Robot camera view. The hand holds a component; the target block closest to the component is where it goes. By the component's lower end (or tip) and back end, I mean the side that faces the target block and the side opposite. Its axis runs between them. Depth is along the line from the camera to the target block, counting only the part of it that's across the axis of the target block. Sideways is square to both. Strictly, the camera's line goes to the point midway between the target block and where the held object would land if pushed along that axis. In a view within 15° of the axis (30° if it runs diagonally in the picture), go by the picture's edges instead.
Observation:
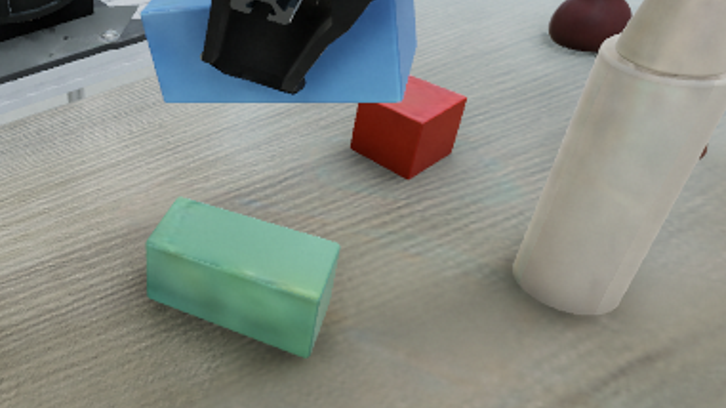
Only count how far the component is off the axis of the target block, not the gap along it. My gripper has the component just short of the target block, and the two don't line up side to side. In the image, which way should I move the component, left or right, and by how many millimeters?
Left, 7.9 mm
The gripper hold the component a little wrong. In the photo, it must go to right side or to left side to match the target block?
Left side
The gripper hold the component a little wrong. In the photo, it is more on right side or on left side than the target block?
Right side
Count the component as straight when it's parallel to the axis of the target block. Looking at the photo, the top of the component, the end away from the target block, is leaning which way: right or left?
left
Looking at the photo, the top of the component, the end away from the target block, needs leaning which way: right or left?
right
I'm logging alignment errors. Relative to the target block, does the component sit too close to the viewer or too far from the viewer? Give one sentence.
It sits too close to the viewer.
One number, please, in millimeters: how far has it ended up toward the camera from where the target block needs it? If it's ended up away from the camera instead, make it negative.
+10.7 mm
